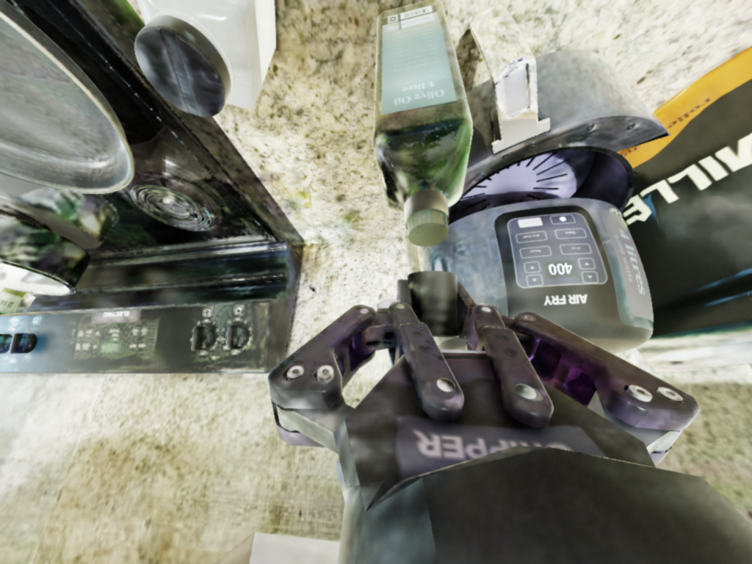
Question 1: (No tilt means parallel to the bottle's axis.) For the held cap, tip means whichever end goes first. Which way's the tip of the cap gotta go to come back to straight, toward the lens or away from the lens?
Away

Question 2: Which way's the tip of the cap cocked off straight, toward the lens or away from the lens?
Toward

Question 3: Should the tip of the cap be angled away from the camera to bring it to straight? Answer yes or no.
yes

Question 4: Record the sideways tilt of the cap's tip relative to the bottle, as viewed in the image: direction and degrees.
Right, 5.2°
